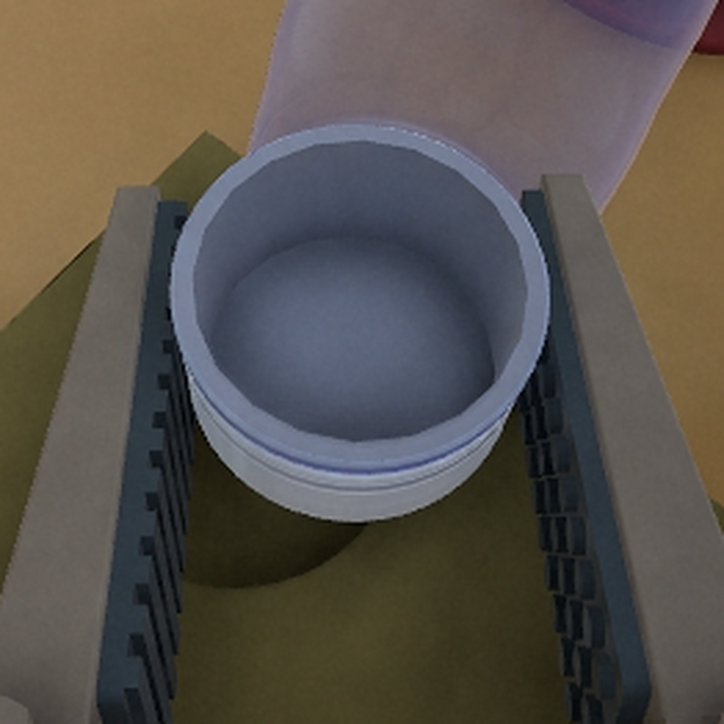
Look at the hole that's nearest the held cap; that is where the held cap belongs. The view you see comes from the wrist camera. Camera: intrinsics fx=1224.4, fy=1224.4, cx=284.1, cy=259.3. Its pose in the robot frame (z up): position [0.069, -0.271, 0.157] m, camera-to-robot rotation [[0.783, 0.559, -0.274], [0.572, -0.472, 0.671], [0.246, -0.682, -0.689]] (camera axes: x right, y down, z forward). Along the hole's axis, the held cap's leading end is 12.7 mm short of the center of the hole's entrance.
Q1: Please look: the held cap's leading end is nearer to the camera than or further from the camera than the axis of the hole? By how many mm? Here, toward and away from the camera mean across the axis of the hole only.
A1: 1.7 mm further
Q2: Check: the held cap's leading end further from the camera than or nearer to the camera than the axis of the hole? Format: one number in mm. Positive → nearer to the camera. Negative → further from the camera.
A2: -1.7
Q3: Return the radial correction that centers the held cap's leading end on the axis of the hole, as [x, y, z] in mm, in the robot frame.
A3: [-8.6, -7.9, -3.3]
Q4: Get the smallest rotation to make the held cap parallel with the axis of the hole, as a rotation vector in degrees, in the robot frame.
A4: [0, 1, 0]
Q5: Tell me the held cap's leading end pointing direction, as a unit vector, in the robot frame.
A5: [0.01, 0.38, -0.92]
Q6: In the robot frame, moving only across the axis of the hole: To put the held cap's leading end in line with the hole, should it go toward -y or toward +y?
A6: -y
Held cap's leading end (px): (349, 369)
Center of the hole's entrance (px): (236, 421)
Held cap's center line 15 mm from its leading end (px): (356, 309)
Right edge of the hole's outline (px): (401, 427)
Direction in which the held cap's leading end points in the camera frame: [0.00, 0.46, 0.89]
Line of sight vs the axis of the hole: 19°
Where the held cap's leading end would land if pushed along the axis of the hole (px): (343, 411)
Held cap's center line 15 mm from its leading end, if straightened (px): (358, 310)
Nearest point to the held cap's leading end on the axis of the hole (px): (233, 381)
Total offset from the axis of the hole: 12.1 mm
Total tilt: 1°
